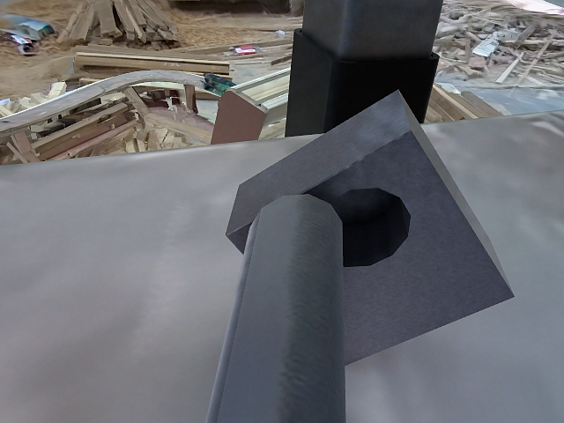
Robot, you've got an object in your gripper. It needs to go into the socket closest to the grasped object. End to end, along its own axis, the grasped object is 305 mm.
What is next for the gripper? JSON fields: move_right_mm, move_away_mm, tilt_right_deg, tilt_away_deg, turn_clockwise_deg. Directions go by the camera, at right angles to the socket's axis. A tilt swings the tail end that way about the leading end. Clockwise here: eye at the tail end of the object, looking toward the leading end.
{"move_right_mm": 25.5, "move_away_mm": 2.7, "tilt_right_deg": 0, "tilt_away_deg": 2, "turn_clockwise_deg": 0}
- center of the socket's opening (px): (360, 229)
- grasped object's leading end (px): (295, 234)
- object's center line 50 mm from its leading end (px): (287, 324)
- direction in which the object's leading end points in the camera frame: [0.07, -0.51, 0.85]
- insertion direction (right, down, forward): [0.07, -0.54, 0.84]
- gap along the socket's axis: 7.4 mm
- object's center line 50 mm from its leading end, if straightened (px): (287, 327)
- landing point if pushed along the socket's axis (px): (296, 223)
